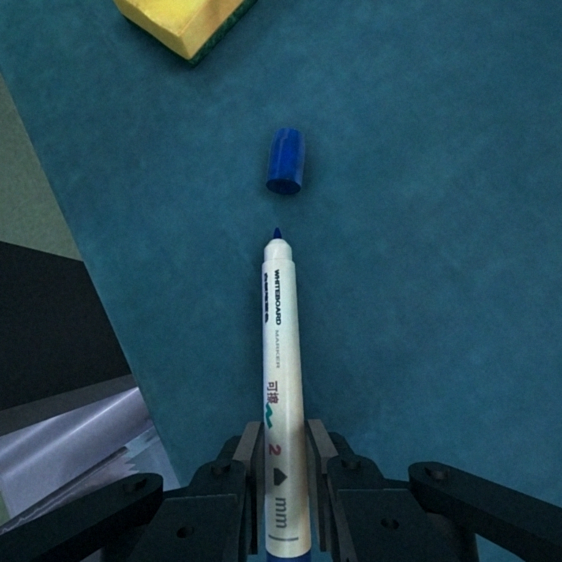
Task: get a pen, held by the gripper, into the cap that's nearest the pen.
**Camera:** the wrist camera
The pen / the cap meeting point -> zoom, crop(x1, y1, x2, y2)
crop(210, 130, 370, 290)
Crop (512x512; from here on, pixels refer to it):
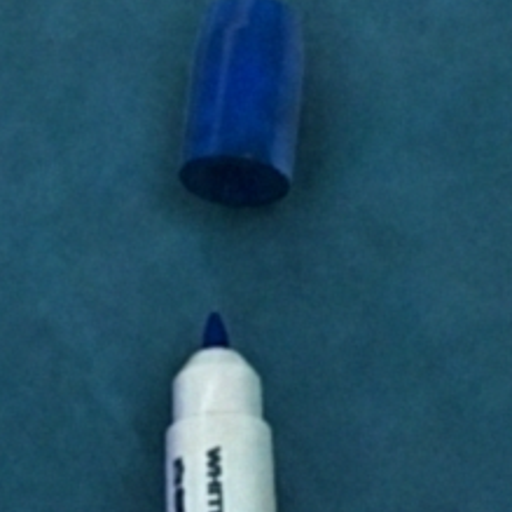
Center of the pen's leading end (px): (214, 315)
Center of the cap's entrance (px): (234, 183)
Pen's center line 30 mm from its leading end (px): (220, 496)
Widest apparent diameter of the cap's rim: 81 px
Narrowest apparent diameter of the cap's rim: 36 px
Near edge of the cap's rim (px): (236, 165)
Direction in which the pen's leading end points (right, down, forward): [-0.04, -0.93, 0.36]
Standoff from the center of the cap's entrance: 25.6 mm
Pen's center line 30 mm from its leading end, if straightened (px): (192, 506)
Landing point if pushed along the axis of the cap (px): (231, 160)
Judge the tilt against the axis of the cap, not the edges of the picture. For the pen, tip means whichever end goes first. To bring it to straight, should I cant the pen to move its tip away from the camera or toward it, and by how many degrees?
Tip toward the camera, 15.1°
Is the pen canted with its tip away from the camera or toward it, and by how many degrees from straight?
Tip away from the camera, 15.1°
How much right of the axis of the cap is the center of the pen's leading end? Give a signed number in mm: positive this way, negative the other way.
-0.8
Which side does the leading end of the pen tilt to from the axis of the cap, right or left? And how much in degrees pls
Left, 7.4 deg
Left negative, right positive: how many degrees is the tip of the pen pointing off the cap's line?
-7.4°
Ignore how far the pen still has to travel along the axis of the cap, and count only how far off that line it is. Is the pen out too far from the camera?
No
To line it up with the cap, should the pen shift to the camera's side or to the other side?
the other side
